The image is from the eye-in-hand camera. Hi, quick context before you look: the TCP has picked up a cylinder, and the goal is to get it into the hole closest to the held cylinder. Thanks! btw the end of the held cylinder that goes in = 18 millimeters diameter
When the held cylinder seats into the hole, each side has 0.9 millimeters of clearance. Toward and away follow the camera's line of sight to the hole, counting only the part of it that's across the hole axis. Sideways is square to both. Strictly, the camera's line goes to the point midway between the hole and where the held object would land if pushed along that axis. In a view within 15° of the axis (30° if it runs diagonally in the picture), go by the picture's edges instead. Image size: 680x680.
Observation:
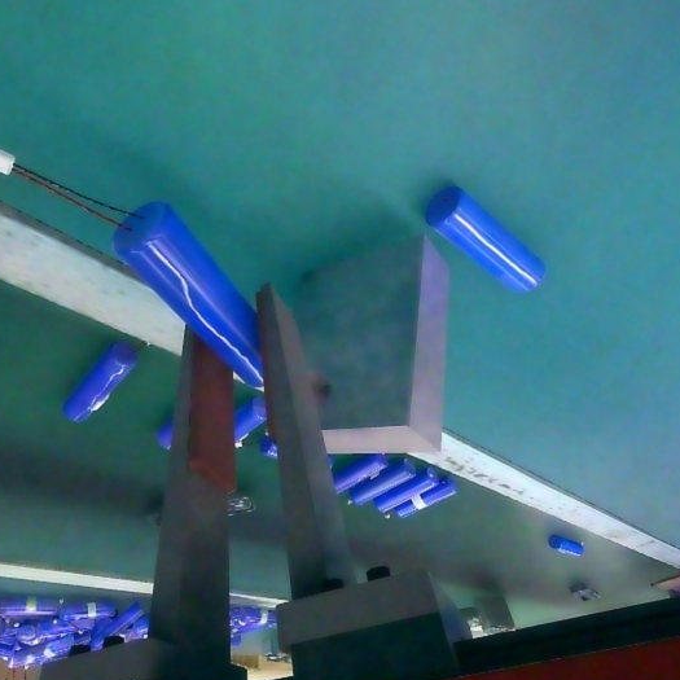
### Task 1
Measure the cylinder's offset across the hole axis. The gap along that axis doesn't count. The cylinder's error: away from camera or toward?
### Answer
Toward the camera.
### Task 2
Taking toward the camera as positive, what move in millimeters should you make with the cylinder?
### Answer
-2 mm
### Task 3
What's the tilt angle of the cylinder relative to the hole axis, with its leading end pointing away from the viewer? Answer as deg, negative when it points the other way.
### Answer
7
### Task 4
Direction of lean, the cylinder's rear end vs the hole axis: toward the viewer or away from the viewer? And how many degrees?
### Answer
toward, 7°
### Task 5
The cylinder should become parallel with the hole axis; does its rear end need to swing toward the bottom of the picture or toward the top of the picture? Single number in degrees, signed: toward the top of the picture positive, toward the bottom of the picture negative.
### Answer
-10
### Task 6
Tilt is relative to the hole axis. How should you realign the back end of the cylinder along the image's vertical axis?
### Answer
Tilt it down
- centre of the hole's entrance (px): (308, 393)
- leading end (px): (265, 366)
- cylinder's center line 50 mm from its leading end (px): (178, 269)
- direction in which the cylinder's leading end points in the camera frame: [0.46, 0.56, 0.69]
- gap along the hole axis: 27 mm
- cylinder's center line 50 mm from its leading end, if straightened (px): (150, 287)
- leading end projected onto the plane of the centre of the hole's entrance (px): (310, 397)
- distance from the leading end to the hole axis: 3 mm
